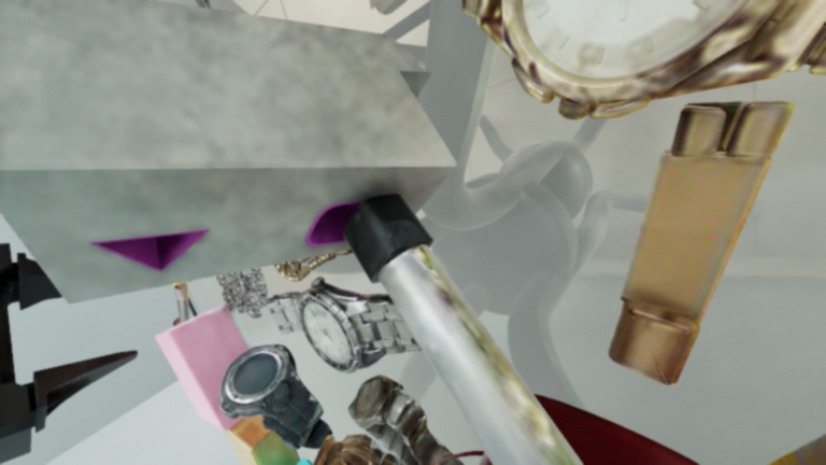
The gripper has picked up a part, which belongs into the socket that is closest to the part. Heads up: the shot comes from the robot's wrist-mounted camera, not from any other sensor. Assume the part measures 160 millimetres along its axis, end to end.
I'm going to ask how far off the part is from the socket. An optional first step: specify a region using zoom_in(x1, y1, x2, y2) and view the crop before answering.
zoom_in(200, 90, 560, 450)
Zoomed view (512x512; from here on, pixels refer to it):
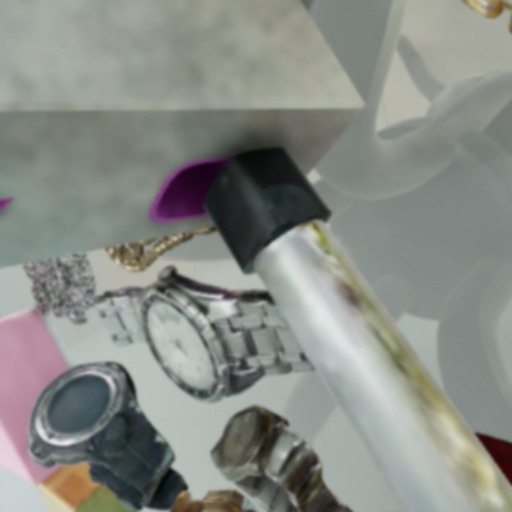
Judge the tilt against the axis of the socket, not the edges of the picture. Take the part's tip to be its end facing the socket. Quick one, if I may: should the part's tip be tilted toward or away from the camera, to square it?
Toward
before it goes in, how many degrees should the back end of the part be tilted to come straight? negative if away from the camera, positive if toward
-2°
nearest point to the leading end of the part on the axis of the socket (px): (207, 192)
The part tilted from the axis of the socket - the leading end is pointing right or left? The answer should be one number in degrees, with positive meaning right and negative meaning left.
-7
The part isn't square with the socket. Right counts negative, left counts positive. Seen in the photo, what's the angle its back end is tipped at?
-7°
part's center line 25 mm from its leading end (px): (328, 304)
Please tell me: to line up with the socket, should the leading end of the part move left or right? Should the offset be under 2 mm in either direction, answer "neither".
left
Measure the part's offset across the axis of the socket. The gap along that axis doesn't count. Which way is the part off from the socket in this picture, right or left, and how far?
Right, 6 mm
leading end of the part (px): (242, 175)
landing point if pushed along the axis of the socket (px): (241, 172)
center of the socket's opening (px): (206, 190)
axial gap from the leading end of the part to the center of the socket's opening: 0.0 cm
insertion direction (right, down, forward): [-0.43, -0.83, 0.34]
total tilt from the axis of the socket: 8°
